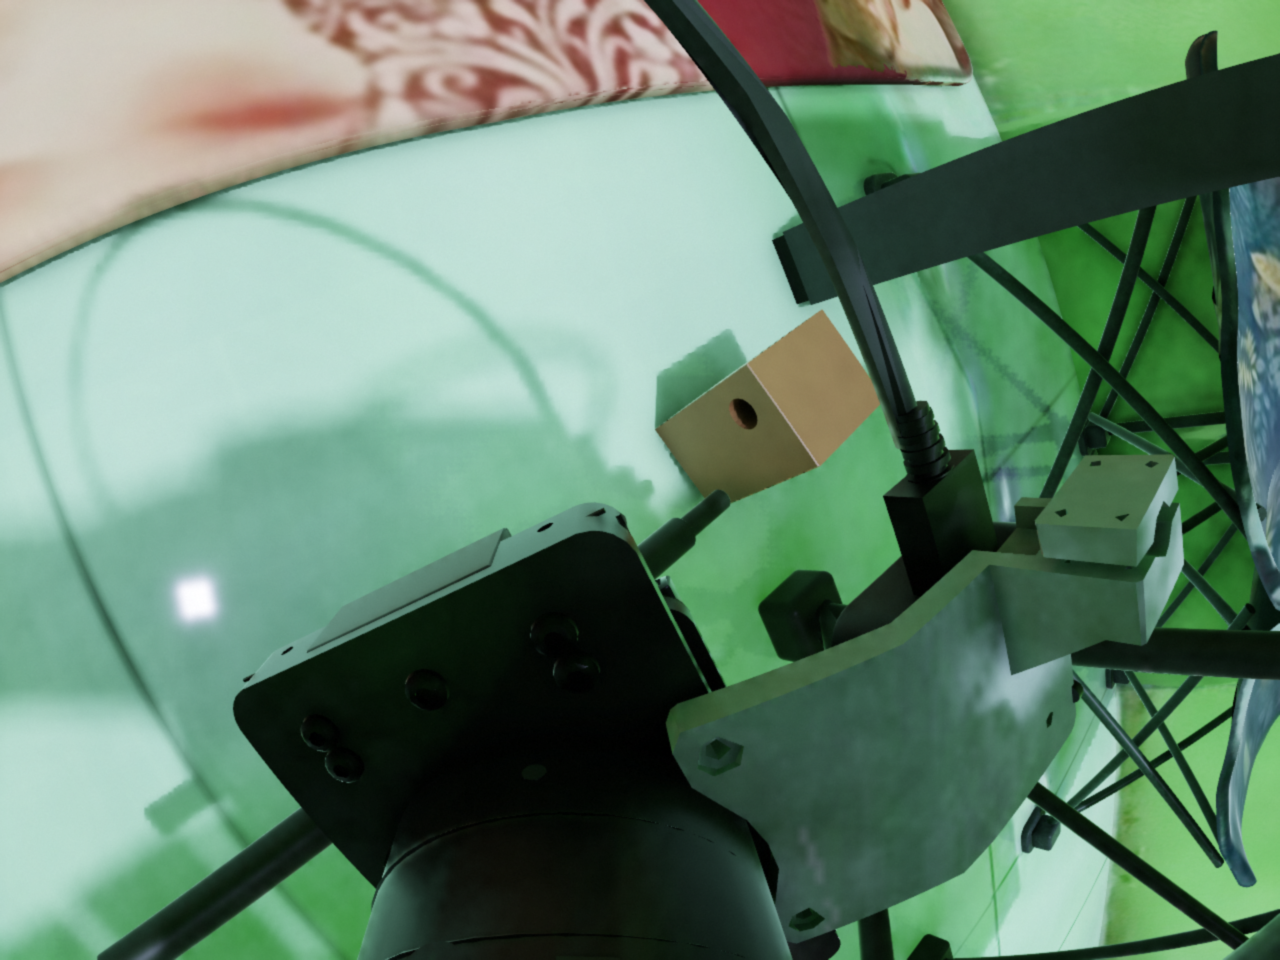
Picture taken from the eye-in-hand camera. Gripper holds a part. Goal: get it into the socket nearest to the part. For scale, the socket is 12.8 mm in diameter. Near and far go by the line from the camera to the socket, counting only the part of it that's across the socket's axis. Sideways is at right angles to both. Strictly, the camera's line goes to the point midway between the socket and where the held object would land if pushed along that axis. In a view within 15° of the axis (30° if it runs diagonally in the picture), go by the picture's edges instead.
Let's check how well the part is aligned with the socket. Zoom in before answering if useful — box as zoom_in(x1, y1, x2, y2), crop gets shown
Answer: zoom_in(630, 370, 850, 590)
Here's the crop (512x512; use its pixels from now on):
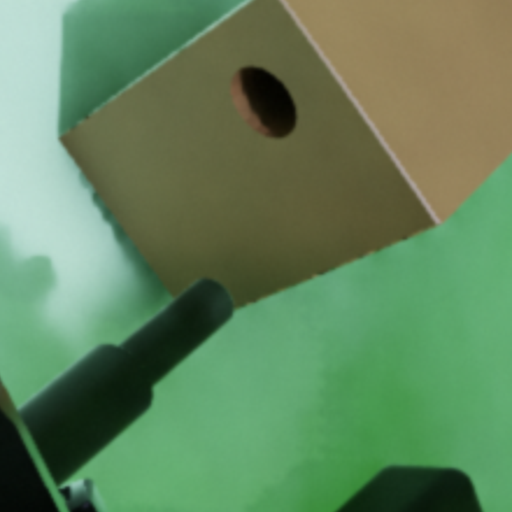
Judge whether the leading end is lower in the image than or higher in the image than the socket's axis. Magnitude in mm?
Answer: 18.0 mm lower
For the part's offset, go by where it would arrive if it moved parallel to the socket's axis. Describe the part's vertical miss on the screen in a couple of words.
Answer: Too far down
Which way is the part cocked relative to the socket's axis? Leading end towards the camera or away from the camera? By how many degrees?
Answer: 6 deg away
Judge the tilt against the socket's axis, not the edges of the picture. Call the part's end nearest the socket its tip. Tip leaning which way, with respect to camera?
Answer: Away from the camera.
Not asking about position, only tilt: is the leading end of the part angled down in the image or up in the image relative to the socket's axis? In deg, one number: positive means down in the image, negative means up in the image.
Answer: 1
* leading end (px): (215, 297)
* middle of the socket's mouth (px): (263, 102)
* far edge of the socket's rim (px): (244, 120)
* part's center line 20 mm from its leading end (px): (134, 367)
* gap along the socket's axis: 26.3 mm
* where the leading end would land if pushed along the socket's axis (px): (317, 206)
